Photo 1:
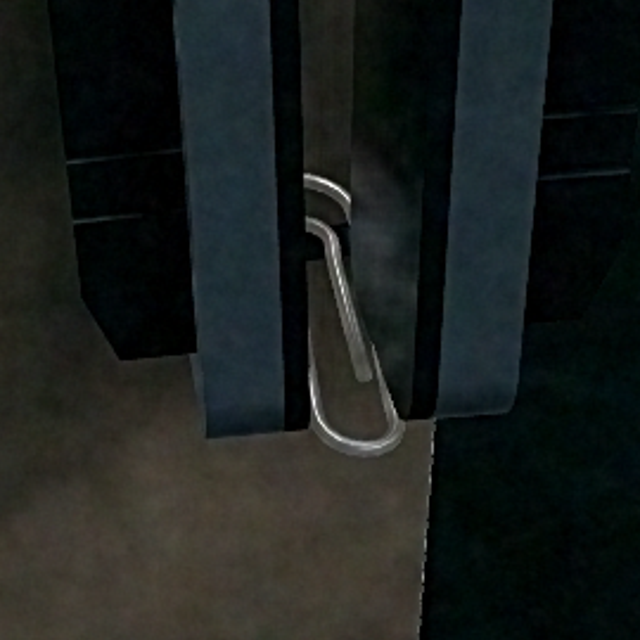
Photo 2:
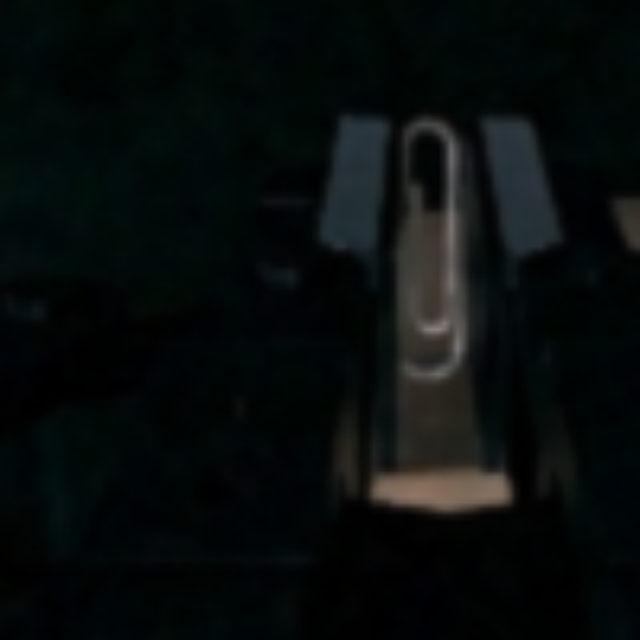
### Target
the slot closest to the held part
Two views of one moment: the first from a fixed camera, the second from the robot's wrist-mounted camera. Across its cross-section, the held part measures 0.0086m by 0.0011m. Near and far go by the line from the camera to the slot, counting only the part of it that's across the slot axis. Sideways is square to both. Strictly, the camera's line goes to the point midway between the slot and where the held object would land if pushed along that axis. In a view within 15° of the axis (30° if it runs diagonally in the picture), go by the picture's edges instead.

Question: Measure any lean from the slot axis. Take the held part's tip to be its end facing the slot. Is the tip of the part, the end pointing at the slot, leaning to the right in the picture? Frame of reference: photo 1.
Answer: Yes

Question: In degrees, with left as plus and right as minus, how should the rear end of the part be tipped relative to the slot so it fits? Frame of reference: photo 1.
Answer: -10°

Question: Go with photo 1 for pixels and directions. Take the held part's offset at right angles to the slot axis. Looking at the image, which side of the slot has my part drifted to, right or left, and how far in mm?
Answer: Right, 3 mm

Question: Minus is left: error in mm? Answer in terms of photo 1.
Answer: 3 mm

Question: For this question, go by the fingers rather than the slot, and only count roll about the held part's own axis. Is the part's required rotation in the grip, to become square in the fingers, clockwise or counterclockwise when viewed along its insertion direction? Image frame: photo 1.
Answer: Counterclockwise

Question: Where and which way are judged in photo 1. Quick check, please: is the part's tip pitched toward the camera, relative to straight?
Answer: Yes

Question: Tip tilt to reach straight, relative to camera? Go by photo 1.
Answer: 7° away from the camera.

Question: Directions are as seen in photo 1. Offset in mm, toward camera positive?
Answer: 7 mm

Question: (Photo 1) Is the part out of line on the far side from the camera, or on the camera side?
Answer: On the camera side, 7 mm.

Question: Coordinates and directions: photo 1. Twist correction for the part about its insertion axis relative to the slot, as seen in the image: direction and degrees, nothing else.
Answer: counterclockwise 9°

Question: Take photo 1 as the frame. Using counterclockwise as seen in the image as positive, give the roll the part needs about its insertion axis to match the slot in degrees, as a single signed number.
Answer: 9

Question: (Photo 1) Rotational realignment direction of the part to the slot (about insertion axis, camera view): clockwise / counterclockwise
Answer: counterclockwise
